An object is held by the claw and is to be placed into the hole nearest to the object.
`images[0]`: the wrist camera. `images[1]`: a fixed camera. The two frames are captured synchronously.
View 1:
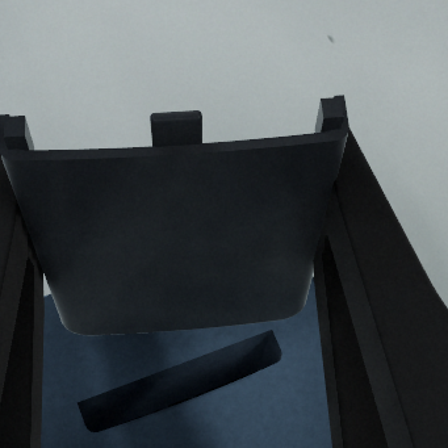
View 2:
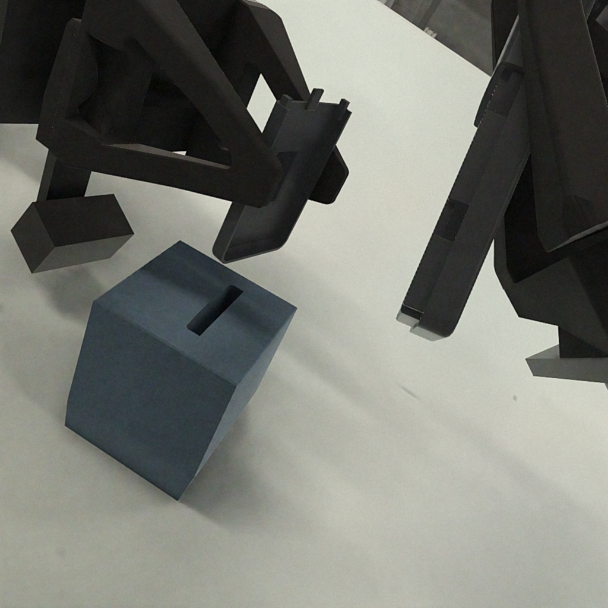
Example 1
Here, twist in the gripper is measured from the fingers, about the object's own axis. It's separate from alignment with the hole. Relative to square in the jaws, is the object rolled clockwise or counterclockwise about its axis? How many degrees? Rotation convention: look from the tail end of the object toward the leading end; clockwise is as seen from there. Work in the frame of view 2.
Counterclockwise, 1°

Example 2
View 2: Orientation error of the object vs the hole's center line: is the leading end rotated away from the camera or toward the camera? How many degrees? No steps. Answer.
Toward, 2°

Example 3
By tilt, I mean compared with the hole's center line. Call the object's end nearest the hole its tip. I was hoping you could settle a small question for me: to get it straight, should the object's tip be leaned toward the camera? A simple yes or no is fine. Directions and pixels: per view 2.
No

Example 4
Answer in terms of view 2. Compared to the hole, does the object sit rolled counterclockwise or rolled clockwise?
Clockwise

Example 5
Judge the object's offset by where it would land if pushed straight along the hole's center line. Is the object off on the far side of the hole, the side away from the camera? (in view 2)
No

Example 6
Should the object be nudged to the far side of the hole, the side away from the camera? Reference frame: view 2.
Yes

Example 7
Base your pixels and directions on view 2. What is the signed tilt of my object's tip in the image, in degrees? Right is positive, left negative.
-3°
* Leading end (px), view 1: (185, 314)
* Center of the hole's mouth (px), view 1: (184, 382)
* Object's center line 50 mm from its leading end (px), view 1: (177, 162)
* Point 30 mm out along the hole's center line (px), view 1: (191, 329)
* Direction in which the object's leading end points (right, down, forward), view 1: [-0.06, 0.44, 0.90]
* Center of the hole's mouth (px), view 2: (215, 307)
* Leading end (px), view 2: (246, 251)
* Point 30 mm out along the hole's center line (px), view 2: (240, 245)
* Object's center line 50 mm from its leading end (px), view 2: (305, 127)
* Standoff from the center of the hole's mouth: 29.2 mm
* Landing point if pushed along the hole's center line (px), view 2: (221, 311)
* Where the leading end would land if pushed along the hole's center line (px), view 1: (179, 367)

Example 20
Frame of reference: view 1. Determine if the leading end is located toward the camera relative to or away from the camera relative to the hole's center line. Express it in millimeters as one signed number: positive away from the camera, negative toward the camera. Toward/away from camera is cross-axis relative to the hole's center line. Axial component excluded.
2.7
